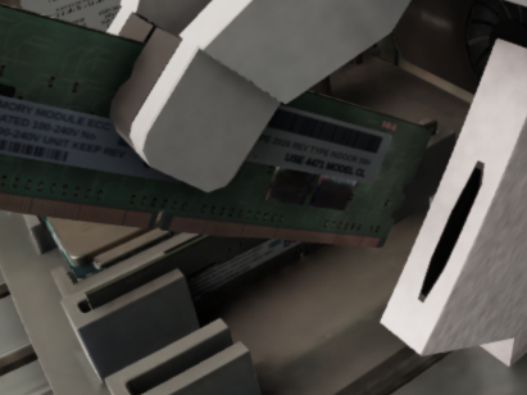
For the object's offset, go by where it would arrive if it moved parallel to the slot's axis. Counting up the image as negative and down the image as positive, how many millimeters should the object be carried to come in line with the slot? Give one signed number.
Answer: +9 mm
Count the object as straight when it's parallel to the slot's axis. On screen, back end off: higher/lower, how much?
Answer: Higher, 2°
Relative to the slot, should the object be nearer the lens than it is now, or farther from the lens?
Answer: Nearer
